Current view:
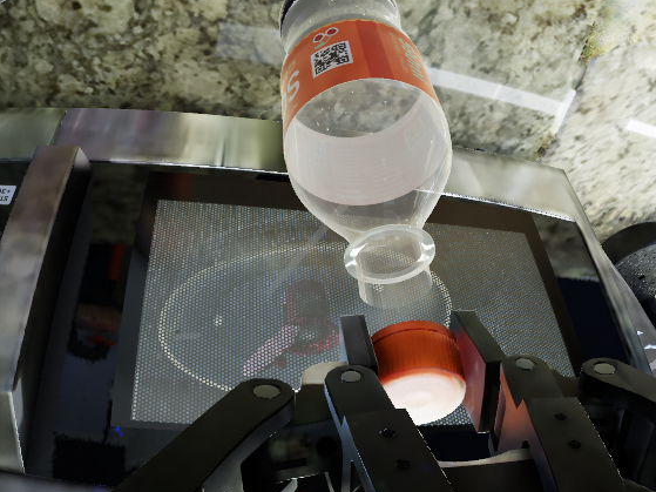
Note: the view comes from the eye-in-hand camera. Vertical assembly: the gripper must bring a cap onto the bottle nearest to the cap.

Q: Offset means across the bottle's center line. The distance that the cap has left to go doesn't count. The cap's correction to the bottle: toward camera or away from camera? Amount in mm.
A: Away from camera, 9.3 mm.

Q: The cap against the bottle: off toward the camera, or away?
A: toward the camera

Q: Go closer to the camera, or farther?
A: Farther.

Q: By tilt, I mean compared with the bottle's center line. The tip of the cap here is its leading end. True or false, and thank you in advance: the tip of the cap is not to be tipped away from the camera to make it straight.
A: True
